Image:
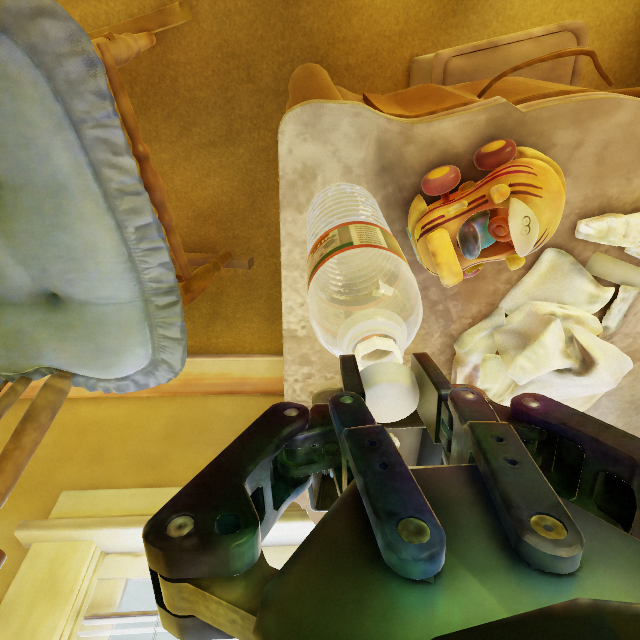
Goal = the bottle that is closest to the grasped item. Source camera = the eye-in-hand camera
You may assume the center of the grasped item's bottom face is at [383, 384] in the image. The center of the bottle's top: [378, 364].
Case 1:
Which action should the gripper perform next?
It's lined up and straight, so push it straight on.

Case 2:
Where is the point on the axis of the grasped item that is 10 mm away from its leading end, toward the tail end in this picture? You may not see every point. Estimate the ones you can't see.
[387, 402]

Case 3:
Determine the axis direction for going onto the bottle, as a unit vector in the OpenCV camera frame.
[-0.04, -0.58, 0.81]

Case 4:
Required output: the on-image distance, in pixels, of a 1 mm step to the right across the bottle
2.2

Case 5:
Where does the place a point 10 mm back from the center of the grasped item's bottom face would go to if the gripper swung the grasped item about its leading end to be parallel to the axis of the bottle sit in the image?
[387, 401]

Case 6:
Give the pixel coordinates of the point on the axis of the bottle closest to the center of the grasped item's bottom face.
[383, 384]

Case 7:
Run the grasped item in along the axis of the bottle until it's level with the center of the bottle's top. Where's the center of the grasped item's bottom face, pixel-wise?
[378, 364]
